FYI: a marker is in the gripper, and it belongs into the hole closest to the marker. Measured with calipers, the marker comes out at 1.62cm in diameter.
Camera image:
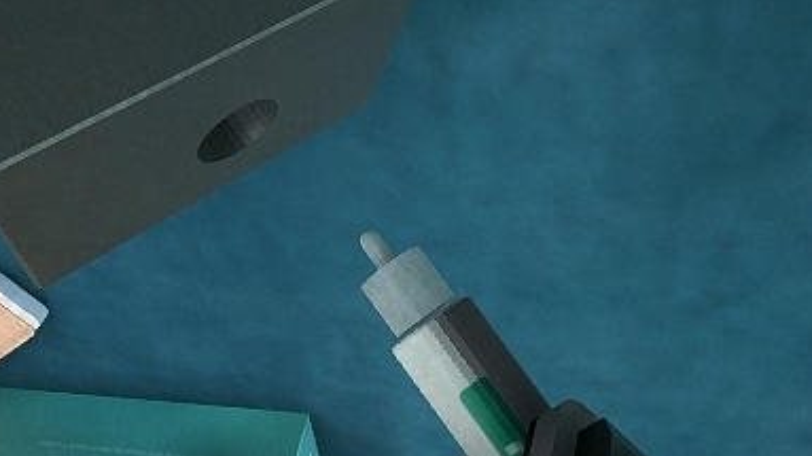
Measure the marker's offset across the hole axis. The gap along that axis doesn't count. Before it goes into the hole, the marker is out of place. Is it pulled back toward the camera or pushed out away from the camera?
Pulled back

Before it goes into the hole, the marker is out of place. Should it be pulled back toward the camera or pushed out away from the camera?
Pushed out

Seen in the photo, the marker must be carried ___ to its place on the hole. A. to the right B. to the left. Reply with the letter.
B
